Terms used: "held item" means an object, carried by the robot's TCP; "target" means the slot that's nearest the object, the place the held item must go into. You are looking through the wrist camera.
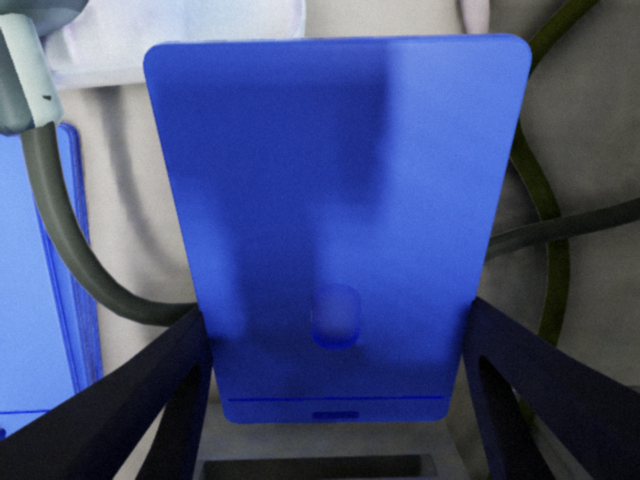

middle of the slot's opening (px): (313,468)
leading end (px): (335,417)
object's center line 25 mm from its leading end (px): (335,364)
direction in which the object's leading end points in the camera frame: [0.02, 0.83, 0.56]
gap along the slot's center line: 19.8 mm
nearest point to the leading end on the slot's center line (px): (312,416)
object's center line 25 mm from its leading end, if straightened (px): (335,346)
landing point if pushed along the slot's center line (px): (335,469)
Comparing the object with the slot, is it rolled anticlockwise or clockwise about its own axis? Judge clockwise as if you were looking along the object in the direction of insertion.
clockwise
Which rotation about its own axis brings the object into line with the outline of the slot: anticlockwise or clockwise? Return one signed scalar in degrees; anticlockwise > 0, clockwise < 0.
+2
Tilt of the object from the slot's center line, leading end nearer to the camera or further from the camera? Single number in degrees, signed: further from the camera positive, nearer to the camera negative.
+19
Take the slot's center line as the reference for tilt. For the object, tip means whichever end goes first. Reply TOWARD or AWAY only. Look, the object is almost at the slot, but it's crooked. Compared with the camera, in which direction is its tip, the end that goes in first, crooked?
AWAY
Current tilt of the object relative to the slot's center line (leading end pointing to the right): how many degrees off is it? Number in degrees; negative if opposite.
0
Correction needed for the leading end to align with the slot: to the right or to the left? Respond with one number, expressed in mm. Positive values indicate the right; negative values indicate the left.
-7.2
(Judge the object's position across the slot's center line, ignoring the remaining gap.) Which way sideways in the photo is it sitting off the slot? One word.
right
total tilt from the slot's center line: 19°
